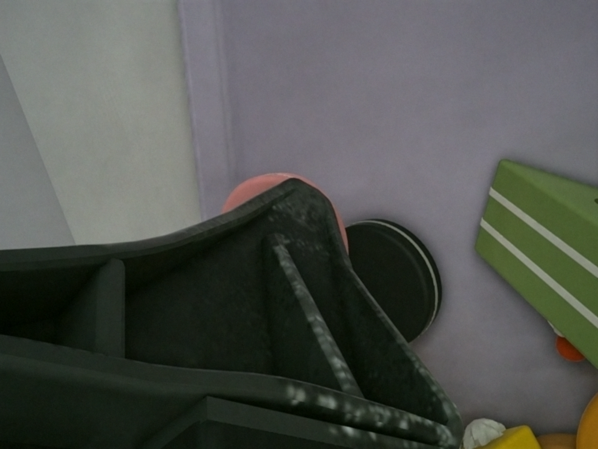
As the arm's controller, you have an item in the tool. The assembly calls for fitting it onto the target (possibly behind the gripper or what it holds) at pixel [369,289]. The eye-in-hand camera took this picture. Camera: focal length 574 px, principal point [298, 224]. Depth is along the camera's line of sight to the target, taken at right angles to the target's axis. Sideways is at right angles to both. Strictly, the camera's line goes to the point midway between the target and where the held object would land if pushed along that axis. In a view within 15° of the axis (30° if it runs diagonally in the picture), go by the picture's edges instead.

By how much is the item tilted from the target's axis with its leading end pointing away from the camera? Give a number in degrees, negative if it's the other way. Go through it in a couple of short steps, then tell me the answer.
If it were straight, the item would be seen about 45° from end-on
It's seen about 40° from end-on
Its tail end leans 45 - 40 = 5° toward the camera, so its leading end points away from the camera
Final answer: 5

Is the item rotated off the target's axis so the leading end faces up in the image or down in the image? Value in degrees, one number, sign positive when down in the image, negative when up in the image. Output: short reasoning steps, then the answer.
Leading end at [290, 243]
10 mm back along its center line: [270, 249]
If it were straight, that would be at [269, 252]
The difference has a component of 1.9 px up in the image
At about 3.33 px/mm, that's 1.9 / 3.33 = 0.6 mm
Its tail end leans asin(0.6 / 10) = 3° that way, so its leading end points down in the image
Final answer: 3

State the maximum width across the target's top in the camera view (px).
131

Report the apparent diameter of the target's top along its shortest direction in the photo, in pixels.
98

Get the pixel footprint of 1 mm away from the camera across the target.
2.1

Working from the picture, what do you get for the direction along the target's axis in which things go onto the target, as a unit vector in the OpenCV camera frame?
[0.64, -0.27, 0.72]

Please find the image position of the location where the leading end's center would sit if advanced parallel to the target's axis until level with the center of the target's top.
[349, 216]

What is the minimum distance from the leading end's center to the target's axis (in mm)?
27.0
